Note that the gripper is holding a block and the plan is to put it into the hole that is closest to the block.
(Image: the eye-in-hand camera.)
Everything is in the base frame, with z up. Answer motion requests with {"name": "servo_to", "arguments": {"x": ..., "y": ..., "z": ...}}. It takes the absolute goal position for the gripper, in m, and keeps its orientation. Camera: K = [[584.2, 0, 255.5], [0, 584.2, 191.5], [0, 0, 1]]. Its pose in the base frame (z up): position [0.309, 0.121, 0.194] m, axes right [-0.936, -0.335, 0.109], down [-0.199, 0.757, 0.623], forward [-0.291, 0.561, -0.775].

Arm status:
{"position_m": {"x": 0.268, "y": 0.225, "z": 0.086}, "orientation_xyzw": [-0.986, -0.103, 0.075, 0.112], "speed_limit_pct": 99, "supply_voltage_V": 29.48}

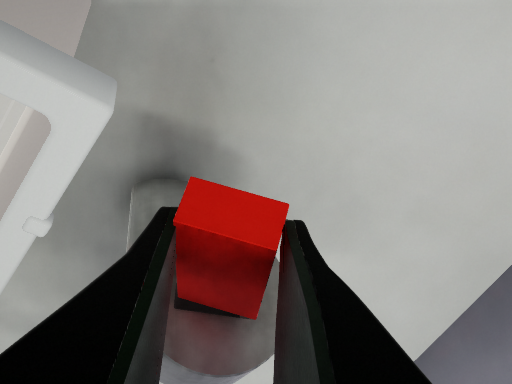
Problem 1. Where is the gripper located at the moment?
{"x": 0.268, "y": 0.225, "z": 0.086}

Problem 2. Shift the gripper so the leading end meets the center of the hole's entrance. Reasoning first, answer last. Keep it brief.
Now at {"x": 0.268, "y": 0.225, "z": 0.086}
Move by {"x": 0.001, "y": 0.004, "z": -0.002}
x: 0.268 + 0.001 = 0.269
y: 0.225 + 0.004 = 0.229
z: 0.086 - 0.002 = 0.084
Answer: {"name": "servo_to", "arguments": {"x": 0.269, "y": 0.229, "z": 0.084}}

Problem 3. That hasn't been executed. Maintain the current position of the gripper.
{"name": "servo_to", "arguments": {"x": 0.268, "y": 0.225, "z": 0.086}}
